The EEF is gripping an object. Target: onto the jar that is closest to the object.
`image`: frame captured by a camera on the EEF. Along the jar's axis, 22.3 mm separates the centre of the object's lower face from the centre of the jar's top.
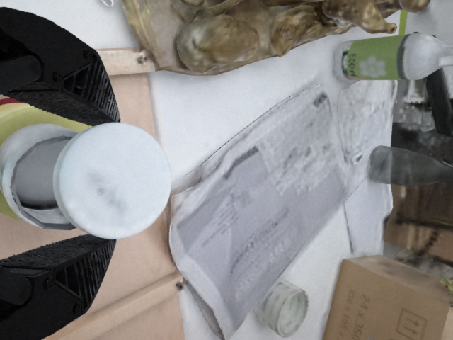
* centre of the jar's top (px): (68,185)
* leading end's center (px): (114,180)
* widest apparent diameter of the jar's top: 105 px
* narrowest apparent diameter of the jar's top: 91 px
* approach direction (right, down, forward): [-0.64, -0.19, 0.74]
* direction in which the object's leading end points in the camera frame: [-0.67, 0.01, 0.74]
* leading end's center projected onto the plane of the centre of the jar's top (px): (99,171)
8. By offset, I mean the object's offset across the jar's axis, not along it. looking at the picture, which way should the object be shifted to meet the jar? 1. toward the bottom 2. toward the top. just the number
1
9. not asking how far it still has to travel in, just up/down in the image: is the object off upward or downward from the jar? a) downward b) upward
b
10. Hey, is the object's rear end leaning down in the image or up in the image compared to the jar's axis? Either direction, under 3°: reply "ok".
up
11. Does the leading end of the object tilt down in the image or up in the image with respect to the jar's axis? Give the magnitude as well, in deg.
12° down
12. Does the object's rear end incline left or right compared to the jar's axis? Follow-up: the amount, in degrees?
3° right
